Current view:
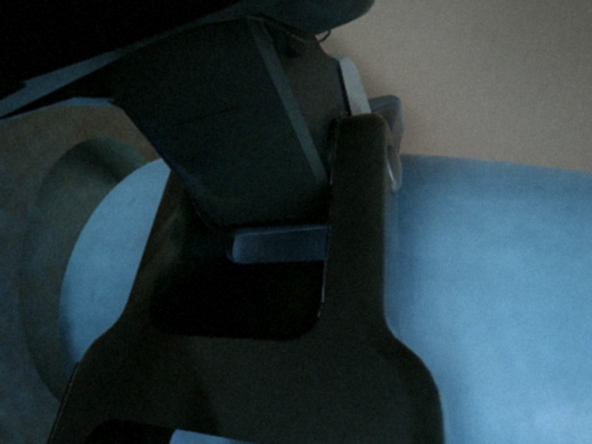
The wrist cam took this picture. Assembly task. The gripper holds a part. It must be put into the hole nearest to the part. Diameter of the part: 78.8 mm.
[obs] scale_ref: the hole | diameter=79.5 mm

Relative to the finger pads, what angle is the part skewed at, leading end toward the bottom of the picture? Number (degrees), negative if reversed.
-4
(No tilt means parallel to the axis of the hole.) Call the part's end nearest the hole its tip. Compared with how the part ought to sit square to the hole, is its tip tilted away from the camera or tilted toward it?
Away from the camera
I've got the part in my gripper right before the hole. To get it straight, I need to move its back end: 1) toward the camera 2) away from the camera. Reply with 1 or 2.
2
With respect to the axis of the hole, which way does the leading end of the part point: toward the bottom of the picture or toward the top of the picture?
up
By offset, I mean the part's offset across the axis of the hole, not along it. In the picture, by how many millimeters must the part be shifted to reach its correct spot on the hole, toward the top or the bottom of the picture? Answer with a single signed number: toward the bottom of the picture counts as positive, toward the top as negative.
-6.9 mm
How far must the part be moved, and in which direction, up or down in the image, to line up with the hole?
6.9 mm up
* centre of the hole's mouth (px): [127, 270]
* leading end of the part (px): [199, 290]
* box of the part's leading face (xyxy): [56, 154, 275, 439]
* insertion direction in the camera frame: [-0.99, 0.06, 0.11]
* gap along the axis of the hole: 23.5 mm
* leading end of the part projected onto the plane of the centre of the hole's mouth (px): [123, 293]
